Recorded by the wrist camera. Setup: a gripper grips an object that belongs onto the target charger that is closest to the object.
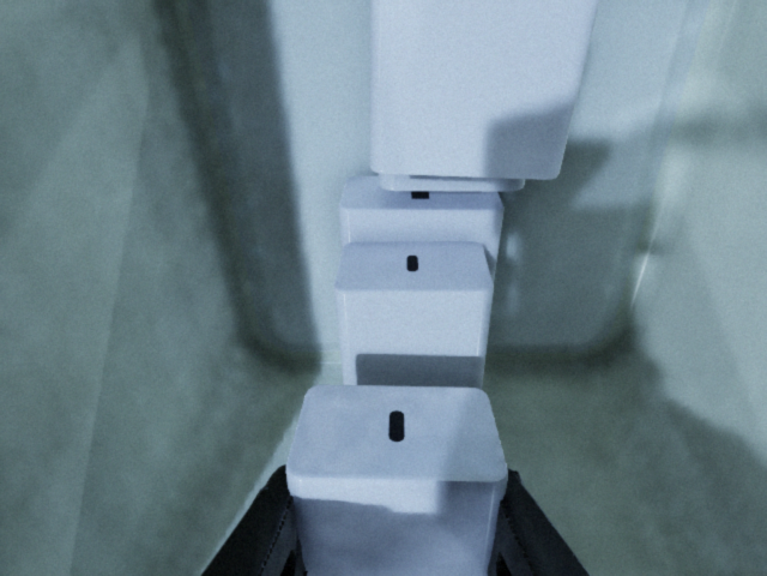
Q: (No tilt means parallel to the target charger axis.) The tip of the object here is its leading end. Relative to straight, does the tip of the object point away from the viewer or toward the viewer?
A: away
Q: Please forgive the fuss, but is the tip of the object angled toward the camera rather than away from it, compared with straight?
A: No
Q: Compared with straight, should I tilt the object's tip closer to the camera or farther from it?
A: Closer to the camera.
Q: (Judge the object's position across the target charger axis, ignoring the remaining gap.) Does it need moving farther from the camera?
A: No.
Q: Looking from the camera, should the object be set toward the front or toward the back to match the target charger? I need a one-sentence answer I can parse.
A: It should be set toward the front.
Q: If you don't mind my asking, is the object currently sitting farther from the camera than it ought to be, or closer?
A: farther
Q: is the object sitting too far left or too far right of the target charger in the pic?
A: too far left
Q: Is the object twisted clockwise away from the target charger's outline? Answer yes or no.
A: Yes
